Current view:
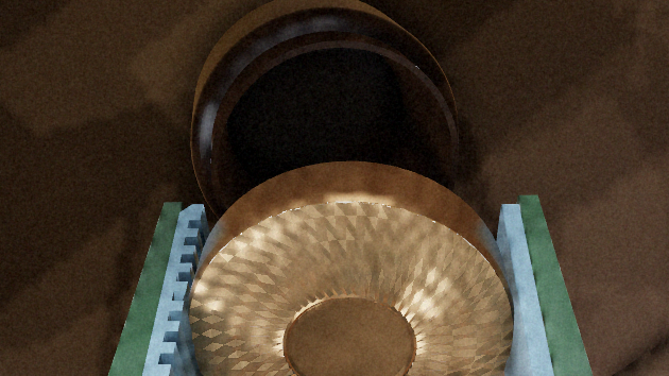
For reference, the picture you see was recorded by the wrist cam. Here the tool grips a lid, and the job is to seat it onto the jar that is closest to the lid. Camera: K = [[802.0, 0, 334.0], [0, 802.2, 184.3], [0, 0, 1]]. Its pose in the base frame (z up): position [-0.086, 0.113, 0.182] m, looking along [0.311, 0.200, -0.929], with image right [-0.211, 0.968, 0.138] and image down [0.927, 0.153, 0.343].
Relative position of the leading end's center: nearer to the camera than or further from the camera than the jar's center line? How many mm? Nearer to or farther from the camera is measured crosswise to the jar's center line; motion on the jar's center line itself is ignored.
19 mm further

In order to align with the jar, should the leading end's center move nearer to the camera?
yes

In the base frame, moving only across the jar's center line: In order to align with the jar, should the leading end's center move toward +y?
no

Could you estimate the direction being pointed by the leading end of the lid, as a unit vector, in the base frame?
[-0.21, 0.13, -0.97]

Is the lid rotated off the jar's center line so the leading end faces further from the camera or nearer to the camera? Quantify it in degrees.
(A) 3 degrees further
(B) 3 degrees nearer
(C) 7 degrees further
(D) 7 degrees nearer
D

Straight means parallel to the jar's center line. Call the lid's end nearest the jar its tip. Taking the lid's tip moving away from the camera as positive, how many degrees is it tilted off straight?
-7°

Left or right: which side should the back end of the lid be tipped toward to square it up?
Right
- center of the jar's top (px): (337, 165)
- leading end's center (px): (350, 294)
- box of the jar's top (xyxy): [211, 41, 459, 278]
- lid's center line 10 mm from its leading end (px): (349, 331)
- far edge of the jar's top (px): (376, 270)
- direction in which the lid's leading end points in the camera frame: [0.03, -0.51, 0.86]
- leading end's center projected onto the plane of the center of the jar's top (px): (339, 261)
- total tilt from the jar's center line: 14 degrees
